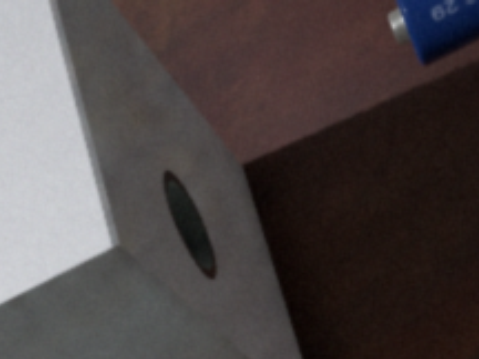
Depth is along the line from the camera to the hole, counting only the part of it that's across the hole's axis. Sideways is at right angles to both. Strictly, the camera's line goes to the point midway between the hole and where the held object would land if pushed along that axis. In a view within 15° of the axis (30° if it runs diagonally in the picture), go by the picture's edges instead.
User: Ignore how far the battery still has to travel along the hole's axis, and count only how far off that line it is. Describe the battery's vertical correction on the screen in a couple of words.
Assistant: Move it down
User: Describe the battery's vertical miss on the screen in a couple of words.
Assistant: Too far up
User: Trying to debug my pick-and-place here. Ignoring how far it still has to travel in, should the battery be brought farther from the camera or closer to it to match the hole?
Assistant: Closer
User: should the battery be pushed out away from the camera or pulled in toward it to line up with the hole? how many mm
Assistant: pulled in toward the camera, 5.2 mm
